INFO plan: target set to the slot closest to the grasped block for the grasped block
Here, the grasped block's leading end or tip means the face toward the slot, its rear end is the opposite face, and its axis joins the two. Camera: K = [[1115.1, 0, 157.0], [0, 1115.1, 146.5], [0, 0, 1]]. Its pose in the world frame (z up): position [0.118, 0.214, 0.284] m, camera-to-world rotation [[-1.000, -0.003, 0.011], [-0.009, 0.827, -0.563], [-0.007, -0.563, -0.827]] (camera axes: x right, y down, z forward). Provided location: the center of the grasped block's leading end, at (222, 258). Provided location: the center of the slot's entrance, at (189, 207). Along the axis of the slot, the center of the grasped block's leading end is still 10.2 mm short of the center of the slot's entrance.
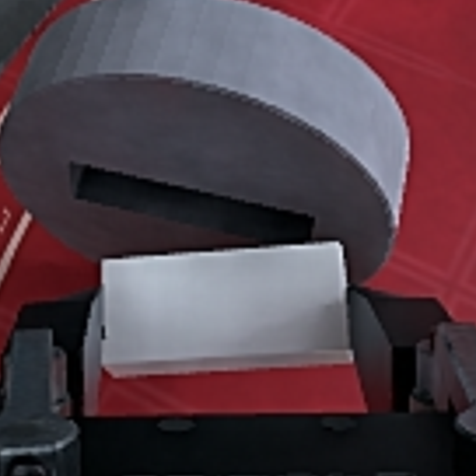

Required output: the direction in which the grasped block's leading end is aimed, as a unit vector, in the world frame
[0.02, -0.99, 0.16]
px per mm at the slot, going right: 4.6
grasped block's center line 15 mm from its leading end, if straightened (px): (205, 321)
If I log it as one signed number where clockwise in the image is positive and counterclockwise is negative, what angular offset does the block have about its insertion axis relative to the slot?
-10°
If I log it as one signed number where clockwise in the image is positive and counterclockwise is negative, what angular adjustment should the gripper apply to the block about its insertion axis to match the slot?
10°
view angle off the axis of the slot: 60°
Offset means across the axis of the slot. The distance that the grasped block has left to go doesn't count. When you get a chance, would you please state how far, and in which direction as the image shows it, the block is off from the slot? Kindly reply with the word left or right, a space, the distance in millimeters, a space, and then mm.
right 9.8 mm
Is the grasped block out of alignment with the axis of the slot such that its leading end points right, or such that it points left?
left
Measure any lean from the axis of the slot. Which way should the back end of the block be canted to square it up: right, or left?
It should be canted left.
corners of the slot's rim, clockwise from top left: (67, 161), (316, 217), (308, 251), (72, 197)
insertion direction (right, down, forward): [0.26, -0.80, 0.54]
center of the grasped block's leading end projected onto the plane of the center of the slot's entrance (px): (233, 218)
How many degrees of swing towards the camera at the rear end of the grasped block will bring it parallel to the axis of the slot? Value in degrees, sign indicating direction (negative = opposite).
8
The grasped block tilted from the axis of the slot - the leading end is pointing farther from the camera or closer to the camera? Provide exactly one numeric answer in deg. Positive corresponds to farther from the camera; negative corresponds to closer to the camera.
-8
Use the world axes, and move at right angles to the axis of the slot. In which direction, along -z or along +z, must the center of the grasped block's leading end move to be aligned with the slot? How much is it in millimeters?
0.6 mm +z
